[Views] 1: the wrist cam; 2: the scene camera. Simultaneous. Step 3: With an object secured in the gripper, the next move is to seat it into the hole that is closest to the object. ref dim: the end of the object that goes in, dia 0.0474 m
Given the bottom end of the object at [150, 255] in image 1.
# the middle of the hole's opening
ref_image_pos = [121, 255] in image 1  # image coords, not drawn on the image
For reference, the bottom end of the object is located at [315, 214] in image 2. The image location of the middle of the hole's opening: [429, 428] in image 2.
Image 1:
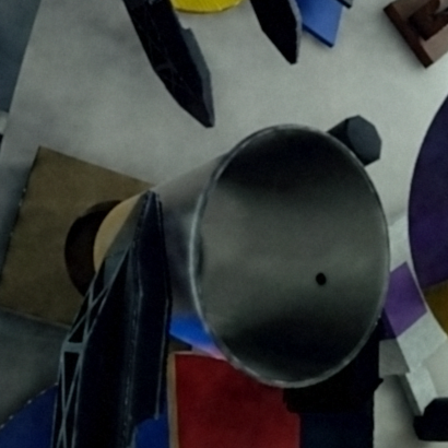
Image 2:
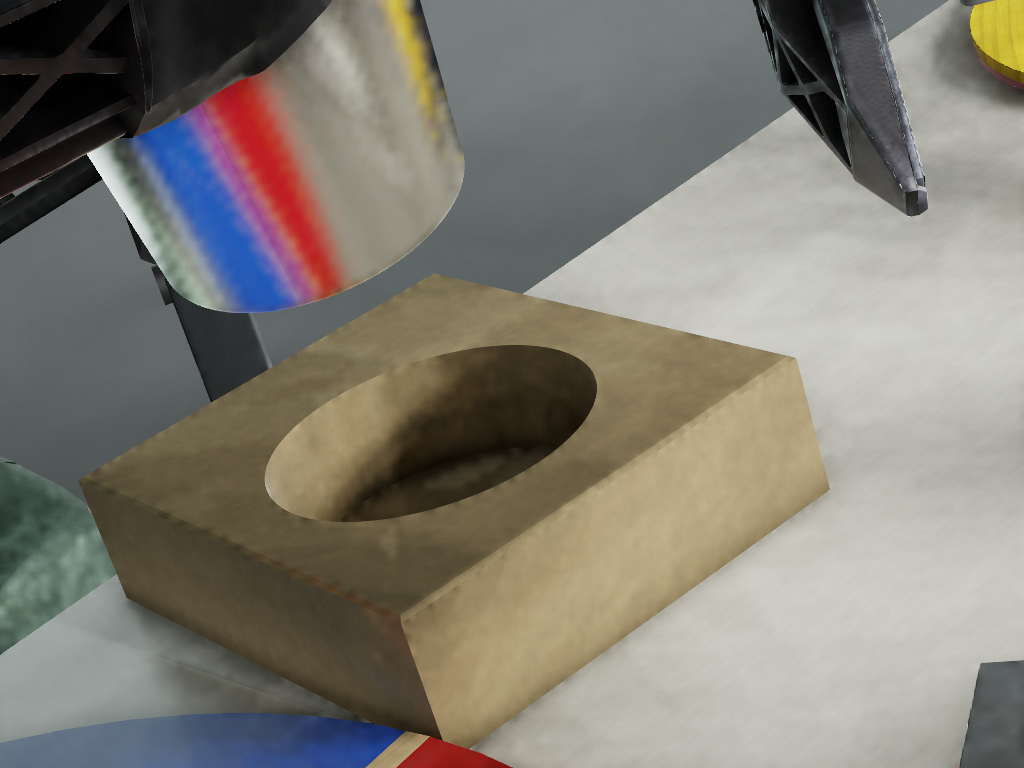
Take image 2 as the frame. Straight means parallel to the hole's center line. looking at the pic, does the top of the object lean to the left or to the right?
left

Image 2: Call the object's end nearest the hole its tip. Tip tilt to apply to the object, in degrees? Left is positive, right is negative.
+4°
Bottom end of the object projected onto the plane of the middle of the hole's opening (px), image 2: [397, 452]

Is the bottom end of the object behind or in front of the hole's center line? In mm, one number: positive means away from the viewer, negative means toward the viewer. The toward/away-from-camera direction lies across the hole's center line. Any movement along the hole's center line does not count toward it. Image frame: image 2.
-4
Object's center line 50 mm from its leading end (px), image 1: [228, 256]
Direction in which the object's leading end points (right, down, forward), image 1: [-0.55, 0.24, 0.80]

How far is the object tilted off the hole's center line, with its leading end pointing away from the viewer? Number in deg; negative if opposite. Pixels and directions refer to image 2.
12
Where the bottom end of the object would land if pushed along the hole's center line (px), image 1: [121, 271]
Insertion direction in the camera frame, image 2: [0.28, 0.87, 0.41]
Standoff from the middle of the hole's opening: 39 mm
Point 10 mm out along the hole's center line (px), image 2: [409, 369]
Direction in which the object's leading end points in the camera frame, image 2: [0.31, 0.75, 0.59]
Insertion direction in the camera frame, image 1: [-0.46, 0.44, 0.77]
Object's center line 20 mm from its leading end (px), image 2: [262, 96]

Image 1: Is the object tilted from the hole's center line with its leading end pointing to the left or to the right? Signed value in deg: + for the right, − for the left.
-7

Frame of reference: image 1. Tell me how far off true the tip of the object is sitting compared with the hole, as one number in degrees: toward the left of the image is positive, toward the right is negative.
7°
